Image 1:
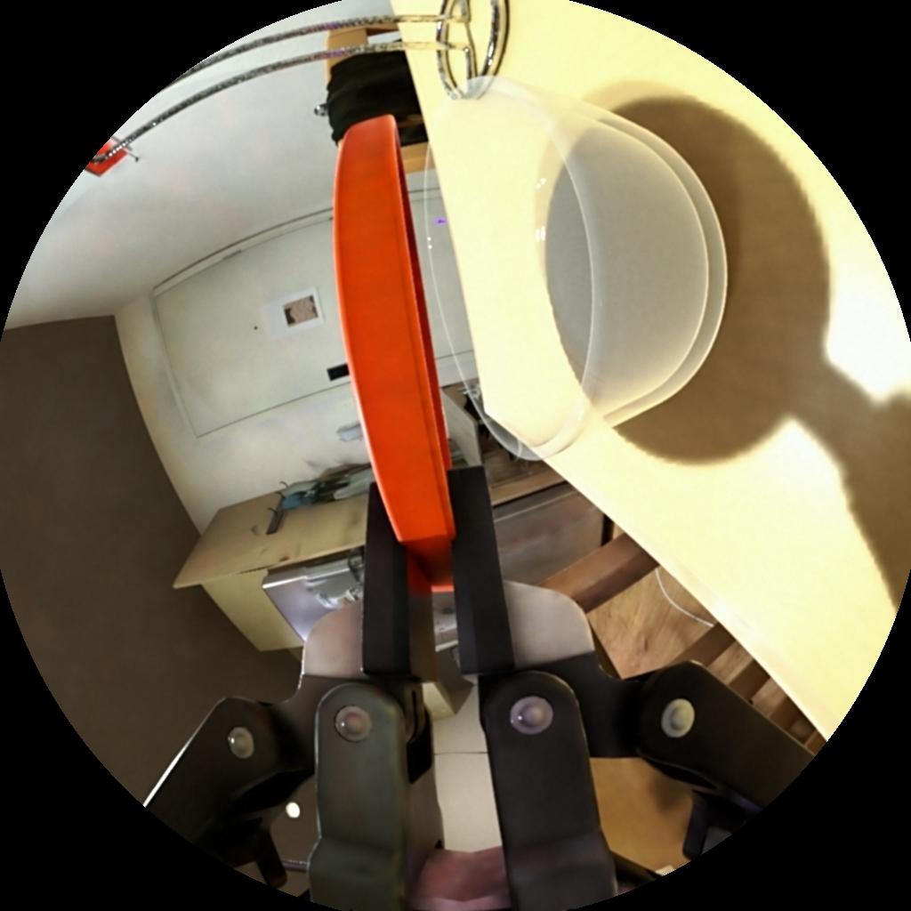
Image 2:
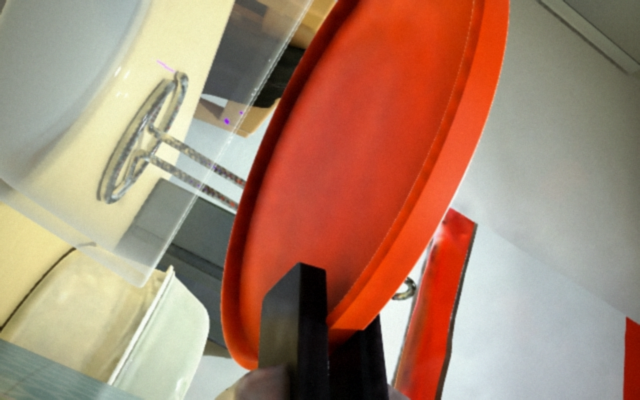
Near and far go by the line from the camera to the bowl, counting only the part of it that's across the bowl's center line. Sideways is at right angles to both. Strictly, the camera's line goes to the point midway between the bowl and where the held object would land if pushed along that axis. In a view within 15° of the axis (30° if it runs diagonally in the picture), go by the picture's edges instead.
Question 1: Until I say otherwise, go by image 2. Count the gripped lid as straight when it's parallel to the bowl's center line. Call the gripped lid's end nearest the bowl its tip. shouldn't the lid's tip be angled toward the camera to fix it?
no
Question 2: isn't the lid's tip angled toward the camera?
yes
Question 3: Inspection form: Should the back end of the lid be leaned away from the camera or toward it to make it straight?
The back end should be leaned 8° toward the camera.
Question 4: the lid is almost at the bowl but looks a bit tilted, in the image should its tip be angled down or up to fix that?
its tip should be angled up.
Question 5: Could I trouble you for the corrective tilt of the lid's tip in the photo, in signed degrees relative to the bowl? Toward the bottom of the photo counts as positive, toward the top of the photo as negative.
-7°
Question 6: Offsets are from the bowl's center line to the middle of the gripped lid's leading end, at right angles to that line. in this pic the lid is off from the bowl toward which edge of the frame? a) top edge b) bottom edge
a
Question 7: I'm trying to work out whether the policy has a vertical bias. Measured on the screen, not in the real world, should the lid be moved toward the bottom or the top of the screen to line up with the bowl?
Bottom
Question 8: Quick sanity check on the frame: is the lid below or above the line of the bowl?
Above
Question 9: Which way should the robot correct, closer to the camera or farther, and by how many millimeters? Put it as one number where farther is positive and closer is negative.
+27.1 mm
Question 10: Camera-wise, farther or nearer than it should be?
Nearer
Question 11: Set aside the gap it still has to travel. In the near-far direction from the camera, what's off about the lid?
It's too near the camera.
